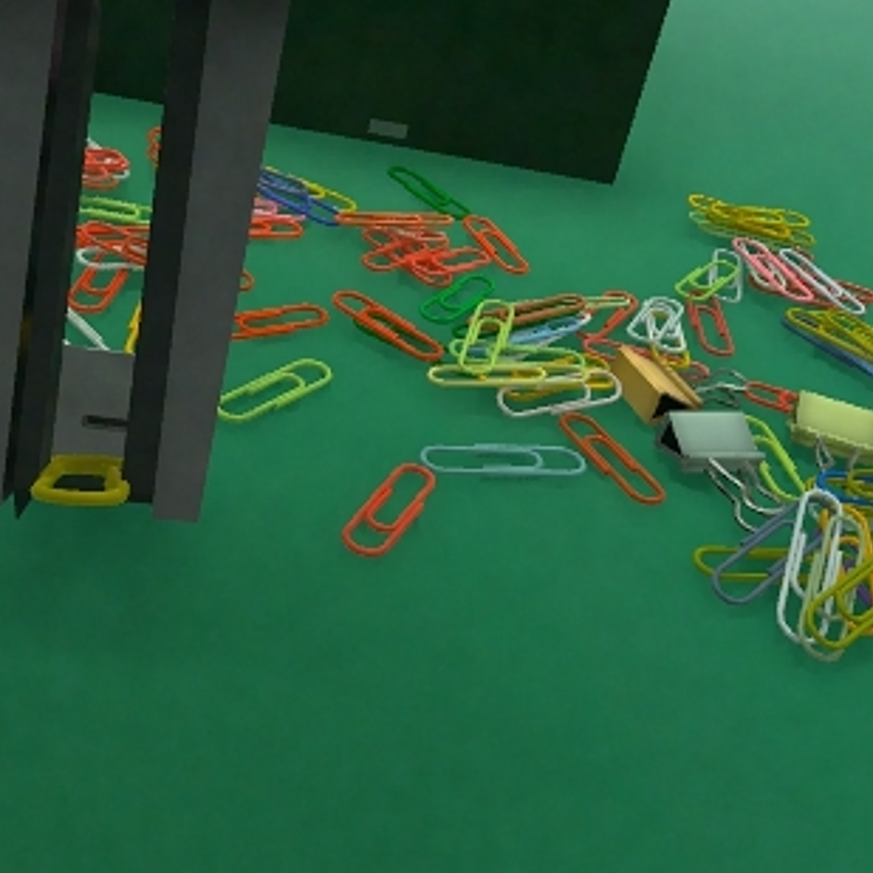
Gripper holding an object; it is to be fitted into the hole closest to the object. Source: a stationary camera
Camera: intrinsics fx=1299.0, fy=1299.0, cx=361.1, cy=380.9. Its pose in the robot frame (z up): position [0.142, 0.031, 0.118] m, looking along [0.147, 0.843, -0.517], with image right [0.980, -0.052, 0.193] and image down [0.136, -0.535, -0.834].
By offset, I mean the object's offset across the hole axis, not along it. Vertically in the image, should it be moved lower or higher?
Higher
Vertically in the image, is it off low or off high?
Low
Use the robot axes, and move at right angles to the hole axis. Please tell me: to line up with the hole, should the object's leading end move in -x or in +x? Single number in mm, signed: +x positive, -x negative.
0.5
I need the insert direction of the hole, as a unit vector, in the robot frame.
[0.00, 0.85, -0.53]
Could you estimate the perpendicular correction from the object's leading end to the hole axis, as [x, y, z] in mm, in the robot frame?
[0.5, 1.0, 1.7]
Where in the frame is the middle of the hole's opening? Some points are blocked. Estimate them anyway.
(116, 425)
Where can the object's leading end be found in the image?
(94, 459)
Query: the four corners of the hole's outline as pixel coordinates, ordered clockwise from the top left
(81, 414), (153, 423), (151, 436), (79, 427)
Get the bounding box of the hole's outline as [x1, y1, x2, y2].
[79, 414, 153, 436]
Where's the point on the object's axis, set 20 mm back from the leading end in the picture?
(80, 481)
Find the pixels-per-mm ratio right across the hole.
7.7
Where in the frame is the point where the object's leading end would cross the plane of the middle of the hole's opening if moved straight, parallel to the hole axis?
(110, 439)
